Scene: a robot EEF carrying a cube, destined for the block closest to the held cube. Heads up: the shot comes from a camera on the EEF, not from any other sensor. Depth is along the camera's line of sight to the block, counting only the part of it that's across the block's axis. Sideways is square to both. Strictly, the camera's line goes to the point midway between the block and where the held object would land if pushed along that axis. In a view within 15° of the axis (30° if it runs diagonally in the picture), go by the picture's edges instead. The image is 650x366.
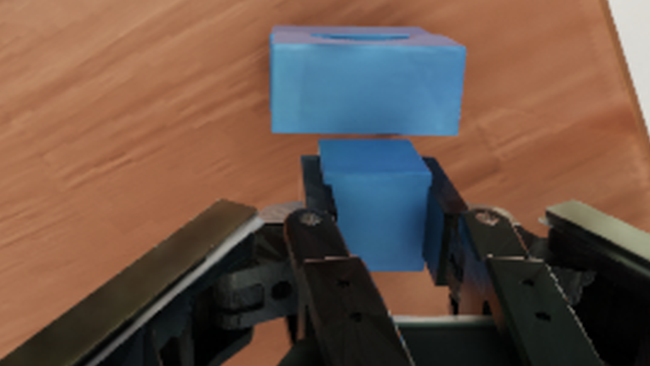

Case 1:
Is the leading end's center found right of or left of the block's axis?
Left
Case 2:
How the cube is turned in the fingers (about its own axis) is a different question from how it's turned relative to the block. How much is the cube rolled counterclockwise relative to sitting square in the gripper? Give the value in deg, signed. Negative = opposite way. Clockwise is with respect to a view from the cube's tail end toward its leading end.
1
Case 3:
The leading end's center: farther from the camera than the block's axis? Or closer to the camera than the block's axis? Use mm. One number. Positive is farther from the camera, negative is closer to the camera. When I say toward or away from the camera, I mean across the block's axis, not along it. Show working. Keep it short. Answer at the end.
Leading end at (361, 182), block at (366, 91)
Gap along the axis ≈ 4.8 mm
Pushed straight on, it lands at (360, 176)
Its miss has a component of 78.3 px farther from the camera
Scale that way ≈ 2.95 px/mm
Offset = 78.3 / 2.95 = 26.5 mm
Answer: 26.5
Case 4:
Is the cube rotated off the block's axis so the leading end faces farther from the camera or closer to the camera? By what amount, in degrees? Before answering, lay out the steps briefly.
Leading end at (361, 182)
20 mm back along its center line: (371, 210)
If it were straight, that would be at (369, 208)
The difference has a component of 2.5 px farther from the camera
At about 3.2 px/mm, that's 2.5 / 3.2 = 0.8 mm
Its tail end leans asin(0.8 / 20) = 2° that way, so its leading end points closer to the camera
Answer: 2° closer
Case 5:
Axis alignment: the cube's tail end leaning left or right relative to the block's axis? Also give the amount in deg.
1° right
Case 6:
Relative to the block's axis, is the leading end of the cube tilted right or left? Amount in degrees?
1° left
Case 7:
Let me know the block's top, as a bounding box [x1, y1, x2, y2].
[270, 42, 468, 137]
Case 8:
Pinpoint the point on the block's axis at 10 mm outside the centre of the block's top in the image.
(370, 98)
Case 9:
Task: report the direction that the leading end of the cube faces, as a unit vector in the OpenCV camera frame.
[-0.03, -0.31, 0.95]
